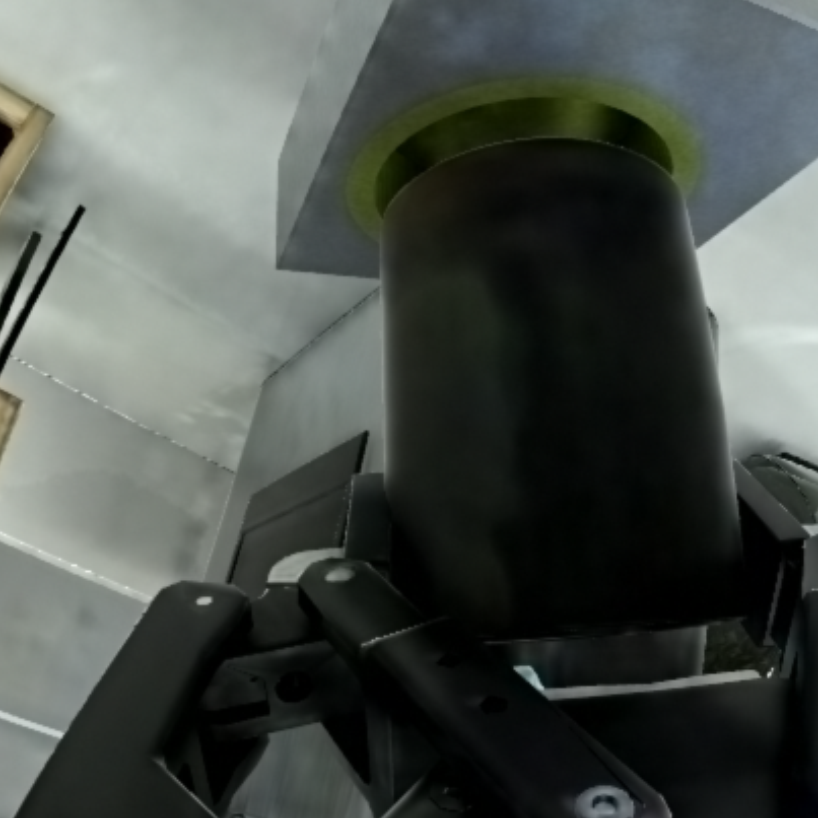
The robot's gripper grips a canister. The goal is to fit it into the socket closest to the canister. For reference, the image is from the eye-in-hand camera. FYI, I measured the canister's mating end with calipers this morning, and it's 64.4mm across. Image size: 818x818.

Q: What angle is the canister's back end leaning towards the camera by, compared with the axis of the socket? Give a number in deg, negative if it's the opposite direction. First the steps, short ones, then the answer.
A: If it were straight, the canister would be seen about 61° from end-on
It's seen about 60° from end-on
Its back end leans 61 - 60 = 1° nearer to the camera, so its leading end points further from the camera
So: 1
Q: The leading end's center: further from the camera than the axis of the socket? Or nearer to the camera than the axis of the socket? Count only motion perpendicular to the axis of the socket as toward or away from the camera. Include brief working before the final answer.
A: Leading end at [532, 221], socket at [524, 190]
Gap along the axis ≈ 9.4 mm
Pushed straight in, it lands at [527, 184]
Its miss has a component of 6.4 px nearer to the camera
Scale that way ≈ 2.44 px/mm
Offset = 6.4 / 2.44 = 2.6 mm
So: Nearer
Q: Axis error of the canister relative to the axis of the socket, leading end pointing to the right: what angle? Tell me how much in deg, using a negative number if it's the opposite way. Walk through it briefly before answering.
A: Leading end at [532, 221]
50 mm back along its center line: [556, 456]
If it were straight, that would be at [558, 456]
The difference has a component of 2.1 px to the left
At about 5.33 px/mm, that's 2.1 / 5.33 = 0.4 mm
Its back end leans asin(0.4 / 50) = 0° that way
So: 0
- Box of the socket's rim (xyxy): [373, 97, 672, 260]
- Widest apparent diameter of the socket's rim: 300 px
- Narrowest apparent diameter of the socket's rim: 159 px
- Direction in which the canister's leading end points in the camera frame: [-0.04, -0.96, 0.29]
